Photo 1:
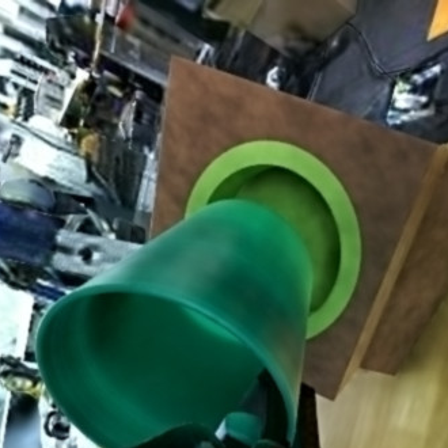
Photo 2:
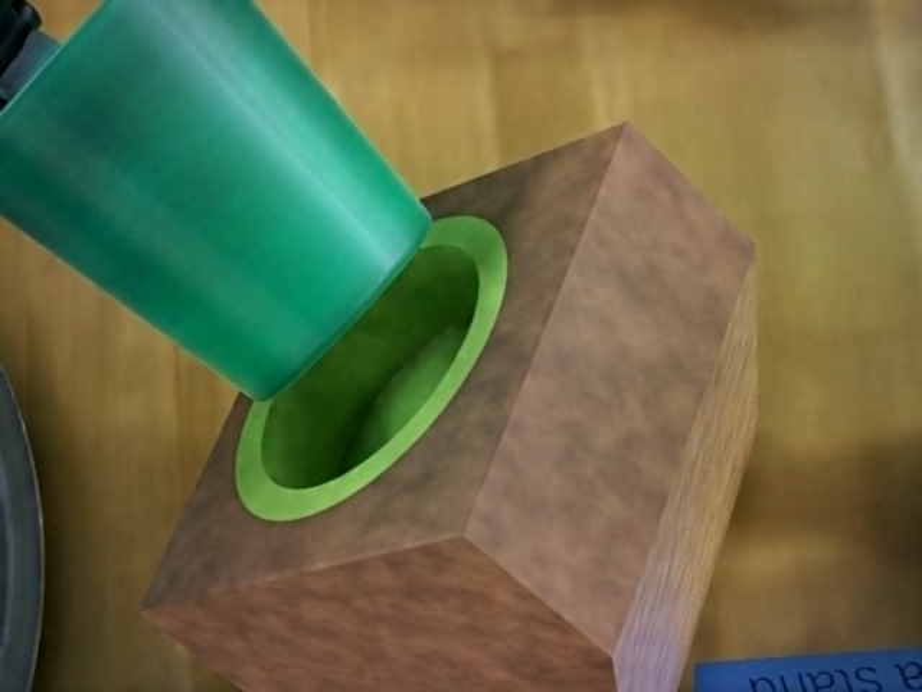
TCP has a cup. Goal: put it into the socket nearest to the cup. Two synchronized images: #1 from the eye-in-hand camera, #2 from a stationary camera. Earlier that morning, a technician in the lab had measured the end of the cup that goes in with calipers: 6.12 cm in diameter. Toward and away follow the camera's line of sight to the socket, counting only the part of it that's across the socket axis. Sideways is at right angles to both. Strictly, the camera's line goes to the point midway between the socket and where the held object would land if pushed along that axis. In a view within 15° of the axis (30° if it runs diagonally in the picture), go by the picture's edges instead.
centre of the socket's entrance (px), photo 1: (265, 251)
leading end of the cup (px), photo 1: (246, 267)
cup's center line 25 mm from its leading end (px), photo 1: (227, 298)
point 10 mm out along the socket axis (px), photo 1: (254, 255)
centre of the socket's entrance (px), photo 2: (367, 364)
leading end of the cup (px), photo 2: (348, 313)
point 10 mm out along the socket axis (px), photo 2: (336, 338)
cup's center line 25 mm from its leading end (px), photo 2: (265, 235)
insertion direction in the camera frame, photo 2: [0.67, 0.58, 0.45]
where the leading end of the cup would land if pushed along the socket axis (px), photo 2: (382, 342)
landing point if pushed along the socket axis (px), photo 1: (258, 262)

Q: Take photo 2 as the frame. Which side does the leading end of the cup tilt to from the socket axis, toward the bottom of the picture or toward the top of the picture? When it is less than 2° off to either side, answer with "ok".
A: down

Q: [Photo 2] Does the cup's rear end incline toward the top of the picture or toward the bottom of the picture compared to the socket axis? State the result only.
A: up

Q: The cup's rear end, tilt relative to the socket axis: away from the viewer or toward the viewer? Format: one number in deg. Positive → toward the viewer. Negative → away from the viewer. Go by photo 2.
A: -20

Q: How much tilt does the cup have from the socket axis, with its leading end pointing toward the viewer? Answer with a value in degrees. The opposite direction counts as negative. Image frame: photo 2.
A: 20
